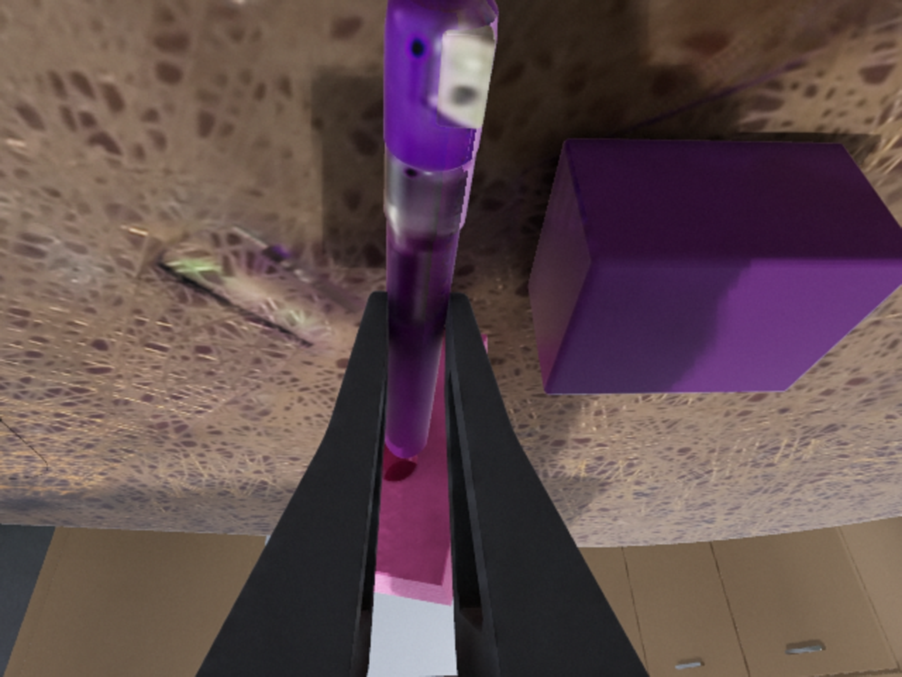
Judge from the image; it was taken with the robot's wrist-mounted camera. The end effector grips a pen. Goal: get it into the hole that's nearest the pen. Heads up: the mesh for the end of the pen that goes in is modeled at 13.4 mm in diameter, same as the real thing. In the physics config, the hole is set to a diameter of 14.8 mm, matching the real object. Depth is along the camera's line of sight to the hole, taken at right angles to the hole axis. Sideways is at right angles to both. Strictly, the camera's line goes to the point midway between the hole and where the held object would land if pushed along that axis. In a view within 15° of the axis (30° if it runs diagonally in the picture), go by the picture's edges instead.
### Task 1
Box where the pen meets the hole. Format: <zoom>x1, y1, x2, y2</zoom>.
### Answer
<zoom>340, 350, 500, 510</zoom>
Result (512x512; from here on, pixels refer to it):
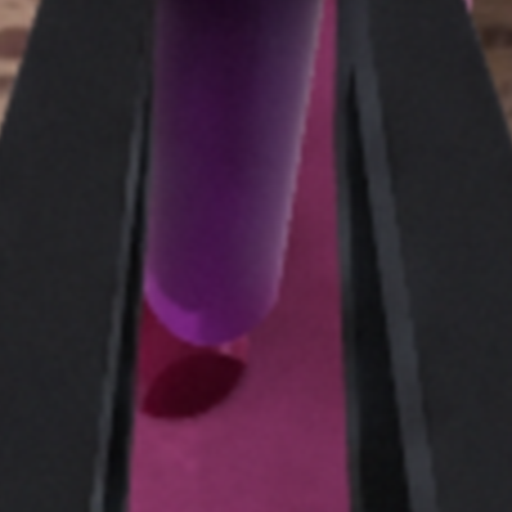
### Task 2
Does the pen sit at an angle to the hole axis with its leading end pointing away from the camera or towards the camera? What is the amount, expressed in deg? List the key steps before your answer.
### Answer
Leading end at (210, 294)
50 mm back along its center line: (233, 29)
If it were straight, that would be at (117, 25)
The difference has a component of 38.4 px towards the camera
At about 10.87 px/mm, that's 38.4 / 10.87 = 3.5 mm
Its rear end leans asin(3.5 / 50) = 4° that way, so its leading end points away from the camera
Answer: 4° away
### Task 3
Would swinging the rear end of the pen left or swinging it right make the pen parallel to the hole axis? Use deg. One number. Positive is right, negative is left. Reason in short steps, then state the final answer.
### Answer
Leading end at (210, 294)
50 mm back along its center line: (233, 29)
If it were straight, that would be at (117, 25)
The difference has a component of 106.0 px right
At about 13.13 px/mm, that's 106.0 / 13.13 = 8.1 mm
Its rear end leans asin(8.1 / 50) = 9° that way, so its leading end points left
Answer: -9
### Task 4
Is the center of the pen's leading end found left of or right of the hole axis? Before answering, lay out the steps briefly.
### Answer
Leading end at (210, 294), hole at (178, 351)
Gap along the axis ≈ 11.4 mm
Pushed straight in, it lands at (225, 338)
Its miss has a component of 48.9 px right
Scale that way ≈ 9.67 px/mm
Offset = 48.9 / 9.67 = 5.1 mm
Answer: Right
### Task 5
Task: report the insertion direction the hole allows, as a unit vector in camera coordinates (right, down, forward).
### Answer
[0.08, 0.56, 0.82]
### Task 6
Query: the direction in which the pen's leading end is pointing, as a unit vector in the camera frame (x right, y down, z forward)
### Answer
[-0.10, 0.56, 0.82]
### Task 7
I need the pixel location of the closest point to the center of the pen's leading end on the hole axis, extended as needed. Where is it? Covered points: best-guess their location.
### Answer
(160, 307)
